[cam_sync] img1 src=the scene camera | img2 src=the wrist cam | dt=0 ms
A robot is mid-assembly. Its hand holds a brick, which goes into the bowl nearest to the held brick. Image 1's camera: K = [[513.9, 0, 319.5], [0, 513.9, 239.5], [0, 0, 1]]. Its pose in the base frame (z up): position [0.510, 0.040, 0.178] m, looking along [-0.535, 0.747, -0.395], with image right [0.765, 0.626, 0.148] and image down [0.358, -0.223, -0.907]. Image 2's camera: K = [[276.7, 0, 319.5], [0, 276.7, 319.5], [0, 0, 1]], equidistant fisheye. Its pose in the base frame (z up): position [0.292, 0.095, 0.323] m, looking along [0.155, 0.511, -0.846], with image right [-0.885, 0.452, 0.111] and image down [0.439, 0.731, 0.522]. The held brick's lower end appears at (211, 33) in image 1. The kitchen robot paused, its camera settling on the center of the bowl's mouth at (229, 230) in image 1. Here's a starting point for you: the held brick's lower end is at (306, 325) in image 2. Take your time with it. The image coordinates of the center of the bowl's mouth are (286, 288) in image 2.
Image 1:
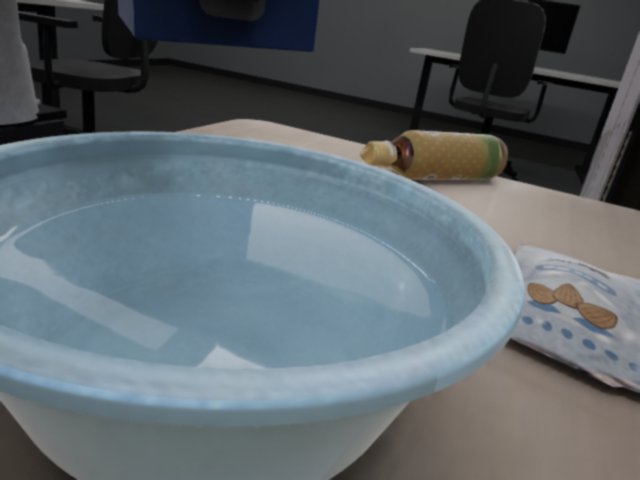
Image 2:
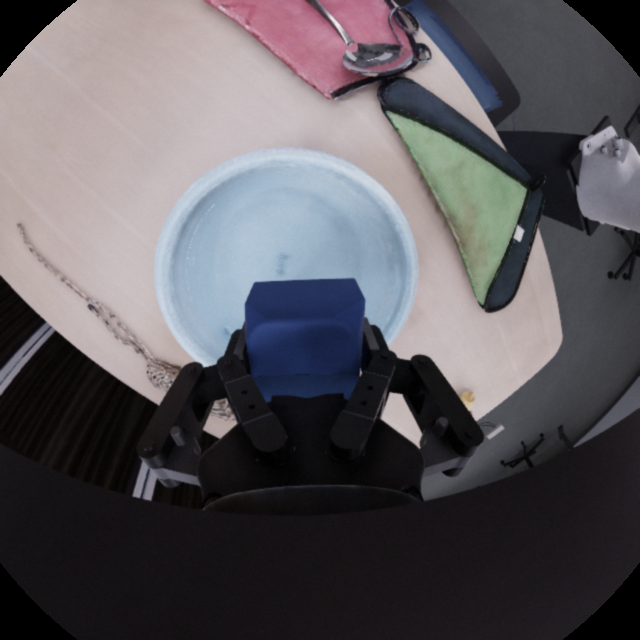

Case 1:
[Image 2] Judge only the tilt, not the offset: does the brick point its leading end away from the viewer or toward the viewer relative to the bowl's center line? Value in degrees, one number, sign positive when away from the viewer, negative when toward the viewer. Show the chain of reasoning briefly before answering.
If it were straight, the brick would be seen about 33° from end-on
It's seen about 30° from end-on
Its rear end leans 33 - 30 = 3° toward the viewer, so its leading end points away from the viewer
=> 3
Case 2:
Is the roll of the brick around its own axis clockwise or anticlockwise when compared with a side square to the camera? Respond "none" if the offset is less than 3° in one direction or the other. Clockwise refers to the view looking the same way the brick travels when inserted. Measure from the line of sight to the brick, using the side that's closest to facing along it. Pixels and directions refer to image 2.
none
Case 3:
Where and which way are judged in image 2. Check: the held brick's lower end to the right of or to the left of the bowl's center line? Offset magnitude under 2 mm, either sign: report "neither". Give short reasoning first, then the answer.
Leading end at (306, 325), bowl at (286, 288)
Gap along the axis ≈ 83.2 mm
Pushed straight in, it lands at (300, 277)
Its miss has a component of 14.4 px to the right
Scale that way ≈ 1.05 px/mm
Offset = 14.4 / 1.05 = 13.7 mm
=> Right
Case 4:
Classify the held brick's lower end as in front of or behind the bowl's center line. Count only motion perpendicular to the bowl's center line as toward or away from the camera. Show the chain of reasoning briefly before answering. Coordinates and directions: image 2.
Image 2: leading end at (306, 325), bowl at (286, 288)
Image 1: leading end at (211, 33), bowl at (229, 230)
Let g be the gap along the axis, d the offset away from image 2's camera, and s the offset to the right in image 2
s ≈ 13.7 mm
In image 2 it looks 24.8 mm out along the axis: 0.42 g + 0.9 d - 0.06 s = 24.8
In image 1 it looks 80.3 mm out along the axis: 0.92 g + 0.12 d + 0.38 s = 80.3
Solving: g = 83.0 mm, d = -10.2 mm
=> In front
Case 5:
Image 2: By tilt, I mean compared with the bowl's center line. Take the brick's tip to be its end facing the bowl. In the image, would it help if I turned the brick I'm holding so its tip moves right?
No
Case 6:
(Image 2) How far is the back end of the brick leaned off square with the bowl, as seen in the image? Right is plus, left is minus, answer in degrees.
-3°
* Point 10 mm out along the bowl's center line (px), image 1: (231, 210)
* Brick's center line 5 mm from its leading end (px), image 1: (211, 20)
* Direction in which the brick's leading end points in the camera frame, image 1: [-0.13, 0.88, 0.46]
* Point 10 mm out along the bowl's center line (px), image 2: (286, 293)
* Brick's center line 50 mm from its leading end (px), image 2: (307, 372)
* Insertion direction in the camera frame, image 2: [-0.11, -0.52, 0.85]
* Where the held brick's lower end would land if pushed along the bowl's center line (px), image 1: (199, 219)
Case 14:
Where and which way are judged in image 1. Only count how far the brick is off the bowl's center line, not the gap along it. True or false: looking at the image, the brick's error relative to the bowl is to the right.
False
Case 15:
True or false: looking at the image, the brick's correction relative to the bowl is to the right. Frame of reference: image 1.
True
